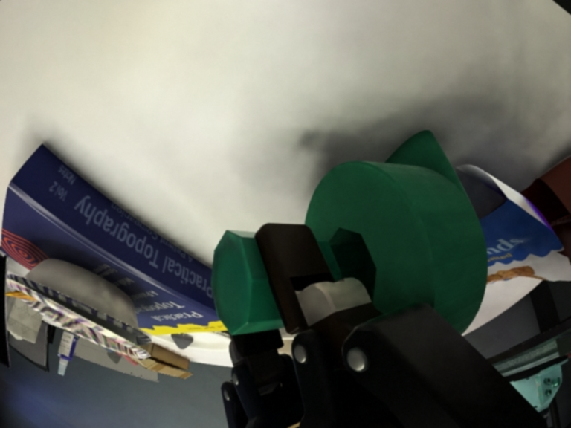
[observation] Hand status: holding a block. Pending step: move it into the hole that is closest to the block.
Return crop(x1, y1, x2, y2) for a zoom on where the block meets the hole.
crop(170, 200, 390, 420)
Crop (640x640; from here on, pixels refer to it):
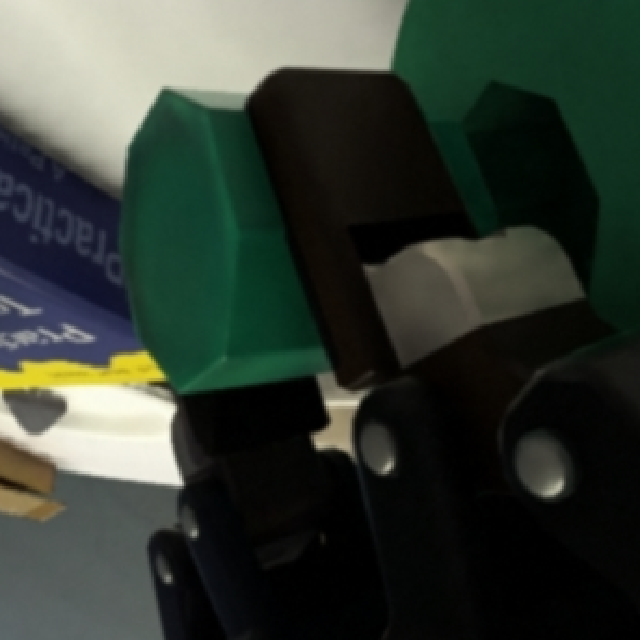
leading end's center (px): (407, 228)
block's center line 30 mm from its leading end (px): (231, 235)
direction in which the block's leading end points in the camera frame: [0.83, 0.10, 0.55]
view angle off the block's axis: 51°
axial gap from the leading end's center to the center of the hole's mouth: 13 mm
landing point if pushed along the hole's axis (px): (480, 217)
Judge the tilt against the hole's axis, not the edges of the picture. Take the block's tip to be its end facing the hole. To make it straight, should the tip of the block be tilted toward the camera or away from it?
The tip should be tilted 15° toward the camera.
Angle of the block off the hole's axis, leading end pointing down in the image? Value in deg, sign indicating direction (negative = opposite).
4
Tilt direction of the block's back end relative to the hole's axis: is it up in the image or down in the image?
up
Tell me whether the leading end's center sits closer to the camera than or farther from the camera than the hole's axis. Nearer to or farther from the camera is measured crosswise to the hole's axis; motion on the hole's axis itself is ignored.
farther
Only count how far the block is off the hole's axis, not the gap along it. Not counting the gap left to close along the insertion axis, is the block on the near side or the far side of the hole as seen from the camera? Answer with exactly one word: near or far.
far
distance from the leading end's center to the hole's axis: 10 mm
